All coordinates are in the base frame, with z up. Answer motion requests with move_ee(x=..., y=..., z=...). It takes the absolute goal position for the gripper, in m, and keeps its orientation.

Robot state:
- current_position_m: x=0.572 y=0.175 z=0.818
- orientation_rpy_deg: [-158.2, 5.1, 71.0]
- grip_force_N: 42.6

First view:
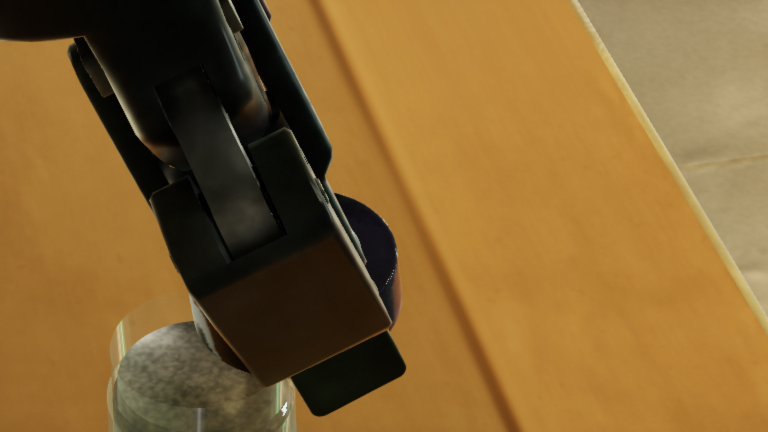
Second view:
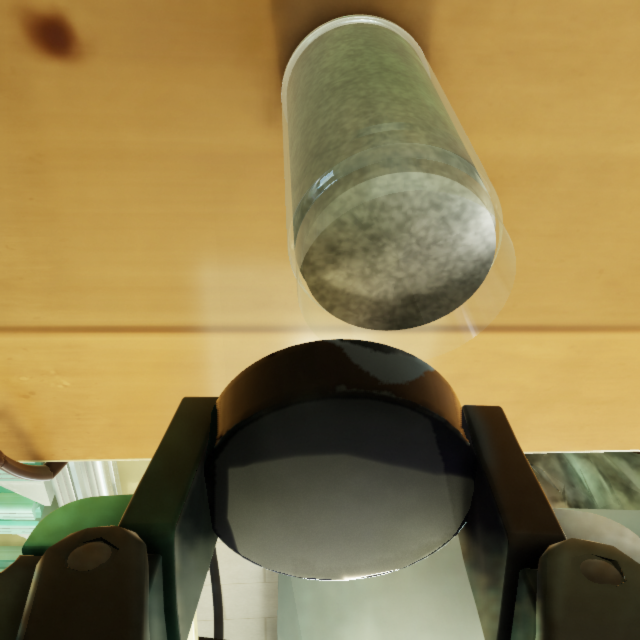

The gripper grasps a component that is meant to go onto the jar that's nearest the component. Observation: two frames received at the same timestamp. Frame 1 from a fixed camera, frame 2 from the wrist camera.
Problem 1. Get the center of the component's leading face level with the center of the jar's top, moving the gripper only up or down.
move_ee(x=0.572, y=0.175, z=0.790)
